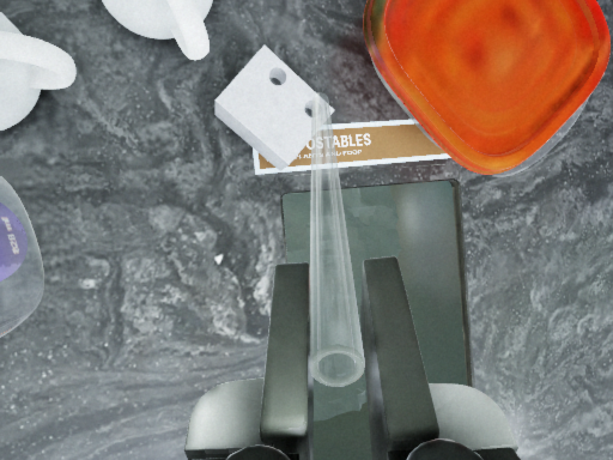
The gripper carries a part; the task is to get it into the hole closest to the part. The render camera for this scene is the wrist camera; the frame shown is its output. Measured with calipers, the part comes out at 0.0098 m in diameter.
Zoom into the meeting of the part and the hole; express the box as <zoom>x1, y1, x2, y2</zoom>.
<zoom>260, 40, 380, 160</zoom>
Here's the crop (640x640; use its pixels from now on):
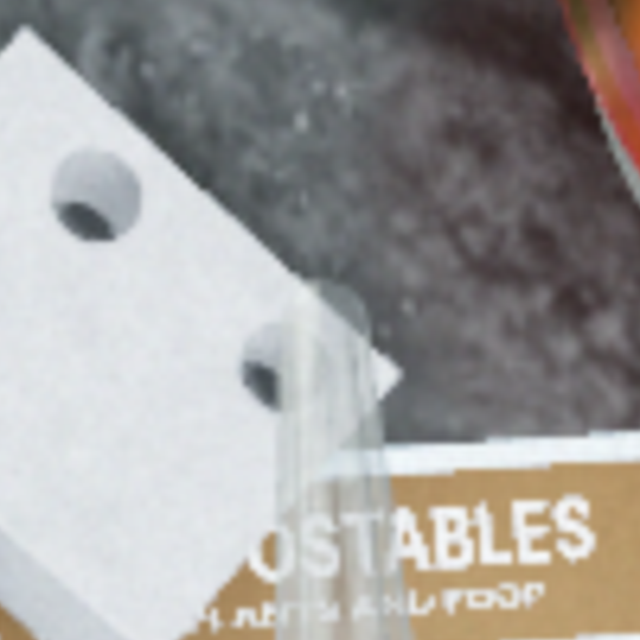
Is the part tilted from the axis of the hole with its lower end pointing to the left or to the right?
Right
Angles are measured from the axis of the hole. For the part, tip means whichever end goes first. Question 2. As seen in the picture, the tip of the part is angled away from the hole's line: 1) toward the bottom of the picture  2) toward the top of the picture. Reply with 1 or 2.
2
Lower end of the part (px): (323, 325)
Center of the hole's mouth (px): (284, 366)
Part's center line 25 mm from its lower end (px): (327, 379)
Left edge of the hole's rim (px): (239, 364)
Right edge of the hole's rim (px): (329, 369)
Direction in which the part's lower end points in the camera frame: [0.01, -0.49, 0.87]
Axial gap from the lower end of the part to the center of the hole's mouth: 19.6 mm
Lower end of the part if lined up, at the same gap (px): (324, 323)
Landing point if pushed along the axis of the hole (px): (284, 368)
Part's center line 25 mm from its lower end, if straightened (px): (383, 259)
